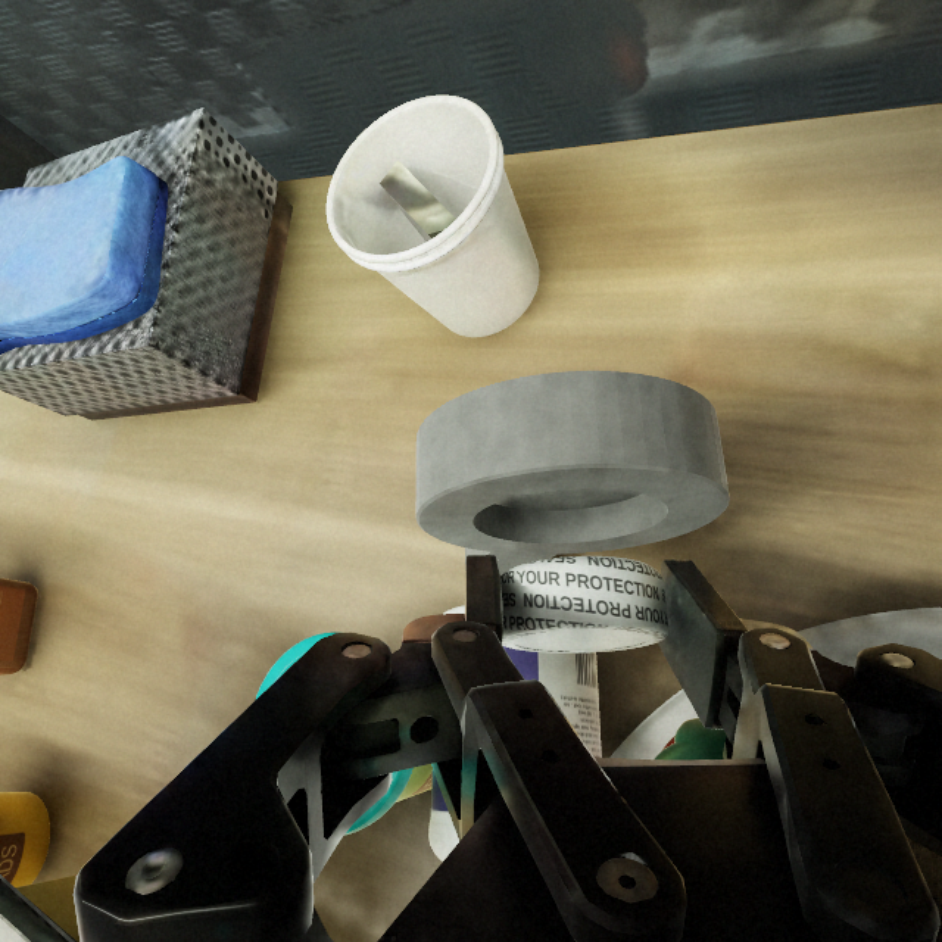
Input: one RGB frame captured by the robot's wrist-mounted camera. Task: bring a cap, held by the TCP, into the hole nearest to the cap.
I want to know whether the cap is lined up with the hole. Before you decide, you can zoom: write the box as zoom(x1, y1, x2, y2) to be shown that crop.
zoom(310, 370, 700, 760)
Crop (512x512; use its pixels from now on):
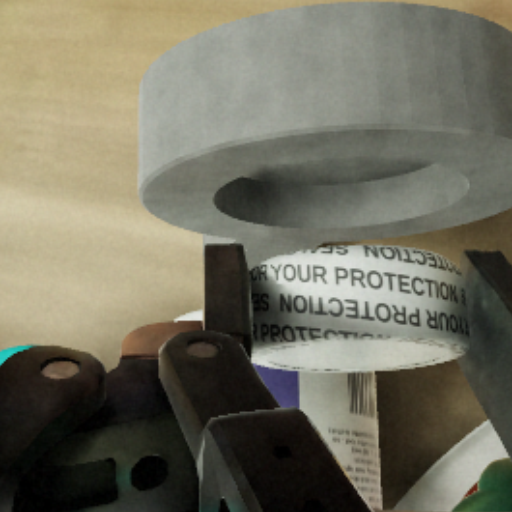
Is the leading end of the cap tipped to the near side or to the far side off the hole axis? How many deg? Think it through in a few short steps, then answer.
If it were straight, the cap would be seen about 79° from end-on
It's seen about 76° from end-on
Its tail end leans 79 - 76 = 3° to the near side, so its leading end points to the far side
=> 3° to the far side
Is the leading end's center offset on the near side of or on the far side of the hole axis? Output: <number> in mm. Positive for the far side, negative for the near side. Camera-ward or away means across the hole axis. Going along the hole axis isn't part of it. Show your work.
Leading end at (349, 271), hole at (339, 197)
Gap along the axis ≈ 12.4 mm
Pushed straight in, it lands at (344, 206)
Its miss has a component of 8.9 px to the far side
Scale that way ≈ 1.45 px/mm
Offset = 8.9 / 1.45 = 6.1 mm
=> 6.1
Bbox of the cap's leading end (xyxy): [242, 242, 459, 295]
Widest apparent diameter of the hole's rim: 256 px
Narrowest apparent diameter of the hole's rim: 70 px
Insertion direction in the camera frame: [-0.02, -0.94, 0.34]
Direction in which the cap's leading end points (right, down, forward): [-0.01, -0.92, 0.39]
